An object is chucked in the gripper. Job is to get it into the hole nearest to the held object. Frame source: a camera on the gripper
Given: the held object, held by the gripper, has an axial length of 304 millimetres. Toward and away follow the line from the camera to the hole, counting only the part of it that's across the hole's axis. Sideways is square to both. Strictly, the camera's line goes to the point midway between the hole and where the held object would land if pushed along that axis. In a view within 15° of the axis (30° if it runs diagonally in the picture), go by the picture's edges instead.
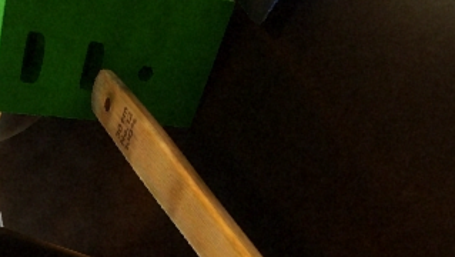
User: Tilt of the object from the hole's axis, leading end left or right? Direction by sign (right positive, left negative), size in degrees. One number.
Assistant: -0.9
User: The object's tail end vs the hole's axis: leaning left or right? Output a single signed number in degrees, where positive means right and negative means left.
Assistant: +0.9
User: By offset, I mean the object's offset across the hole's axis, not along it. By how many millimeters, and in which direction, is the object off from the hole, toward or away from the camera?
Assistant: 8.0 mm away from the camera
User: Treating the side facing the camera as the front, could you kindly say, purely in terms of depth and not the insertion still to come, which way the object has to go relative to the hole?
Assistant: Toward the front
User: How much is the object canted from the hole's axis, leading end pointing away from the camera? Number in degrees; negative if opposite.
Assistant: +0.7
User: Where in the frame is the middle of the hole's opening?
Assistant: [92, 66]
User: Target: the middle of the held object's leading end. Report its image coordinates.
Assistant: [99, 87]
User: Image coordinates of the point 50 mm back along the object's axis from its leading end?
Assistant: [139, 138]
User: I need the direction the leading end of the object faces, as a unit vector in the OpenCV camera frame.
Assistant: [-0.41, -0.59, 0.70]
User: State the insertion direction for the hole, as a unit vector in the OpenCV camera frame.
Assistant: [-0.40, -0.60, 0.69]
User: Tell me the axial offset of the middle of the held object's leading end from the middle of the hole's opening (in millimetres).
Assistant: 5.1 mm
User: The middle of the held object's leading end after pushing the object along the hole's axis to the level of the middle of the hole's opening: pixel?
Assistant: [96, 82]
